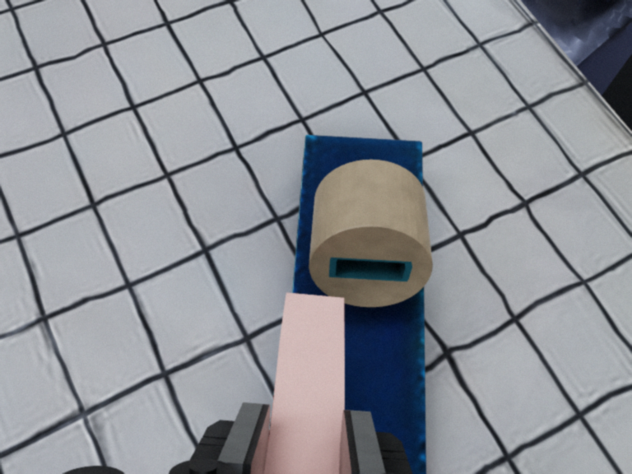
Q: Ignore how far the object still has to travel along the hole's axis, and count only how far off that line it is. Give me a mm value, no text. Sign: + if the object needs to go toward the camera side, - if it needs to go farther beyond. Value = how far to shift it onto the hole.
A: -5.6

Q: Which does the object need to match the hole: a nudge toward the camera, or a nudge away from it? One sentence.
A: It needs a nudge away from the camera.

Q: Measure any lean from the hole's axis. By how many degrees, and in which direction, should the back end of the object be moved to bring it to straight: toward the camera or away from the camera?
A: 4°, away from the camera

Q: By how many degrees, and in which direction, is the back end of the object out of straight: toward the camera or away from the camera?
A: 4°, toward the camera

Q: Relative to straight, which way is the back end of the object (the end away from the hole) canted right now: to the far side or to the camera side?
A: Camera side

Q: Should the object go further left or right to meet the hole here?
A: right
